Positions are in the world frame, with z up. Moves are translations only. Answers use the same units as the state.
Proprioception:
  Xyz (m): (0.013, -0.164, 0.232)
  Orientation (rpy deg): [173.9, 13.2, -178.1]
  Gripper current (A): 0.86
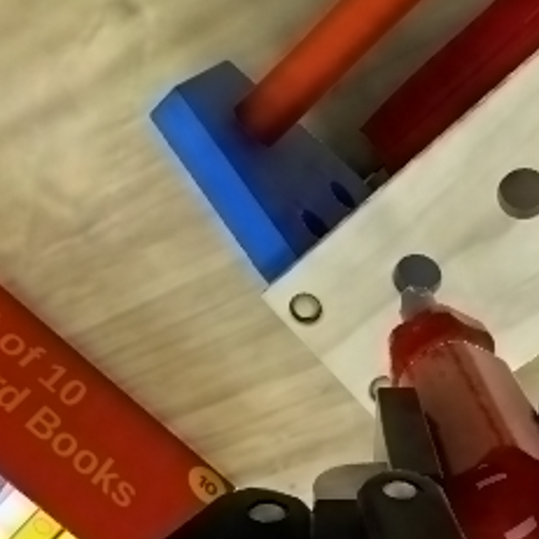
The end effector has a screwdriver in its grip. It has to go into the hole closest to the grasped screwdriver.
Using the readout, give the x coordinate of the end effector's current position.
0.013 m

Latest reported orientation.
[173.9, 13.2, -178.1]
